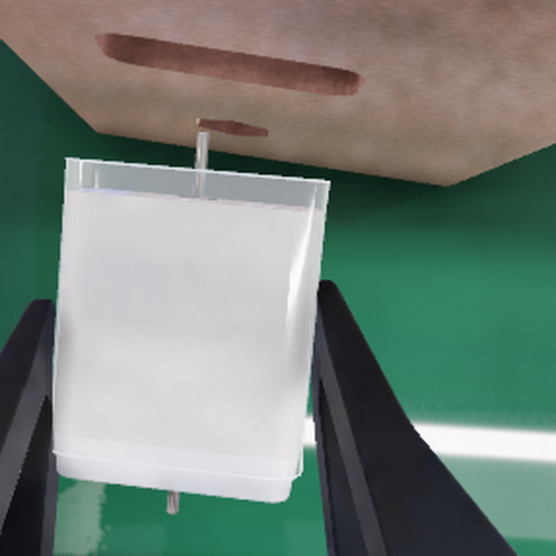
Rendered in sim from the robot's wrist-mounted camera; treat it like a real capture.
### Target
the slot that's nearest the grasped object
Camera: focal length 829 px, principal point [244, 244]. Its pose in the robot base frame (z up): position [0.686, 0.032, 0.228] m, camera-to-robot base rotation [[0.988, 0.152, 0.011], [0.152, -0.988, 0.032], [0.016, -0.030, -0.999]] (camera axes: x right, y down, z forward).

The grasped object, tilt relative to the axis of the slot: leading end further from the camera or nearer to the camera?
Nearer
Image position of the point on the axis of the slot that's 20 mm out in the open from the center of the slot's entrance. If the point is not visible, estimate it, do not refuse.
[211, 189]
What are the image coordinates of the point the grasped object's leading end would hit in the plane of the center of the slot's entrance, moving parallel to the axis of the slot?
[214, 65]
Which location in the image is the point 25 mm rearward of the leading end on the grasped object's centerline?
[191, 284]
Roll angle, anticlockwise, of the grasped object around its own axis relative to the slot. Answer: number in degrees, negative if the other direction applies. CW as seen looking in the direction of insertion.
6
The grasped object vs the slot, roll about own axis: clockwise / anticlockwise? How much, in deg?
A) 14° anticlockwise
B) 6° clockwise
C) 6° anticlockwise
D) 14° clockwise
C
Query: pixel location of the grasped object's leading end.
[203, 131]
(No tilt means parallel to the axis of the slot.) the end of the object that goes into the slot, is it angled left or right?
left
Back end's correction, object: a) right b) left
b
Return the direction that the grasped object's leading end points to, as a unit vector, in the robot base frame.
[-0.07, 0.99, 0.11]
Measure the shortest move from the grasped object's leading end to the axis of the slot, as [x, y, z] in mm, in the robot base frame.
[2.7, 0.0, 1.2]
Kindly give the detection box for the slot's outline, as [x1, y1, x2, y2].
[94, 33, 365, 95]
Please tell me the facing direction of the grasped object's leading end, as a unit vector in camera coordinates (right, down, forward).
[0.09, -0.99, -0.08]
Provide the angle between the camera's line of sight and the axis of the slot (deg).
76
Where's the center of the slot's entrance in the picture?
[230, 66]
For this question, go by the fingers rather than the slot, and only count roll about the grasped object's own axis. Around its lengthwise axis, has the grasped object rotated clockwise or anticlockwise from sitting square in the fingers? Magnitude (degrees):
8° anticlockwise
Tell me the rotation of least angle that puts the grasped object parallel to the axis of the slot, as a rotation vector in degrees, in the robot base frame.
[-7, 0, -4]
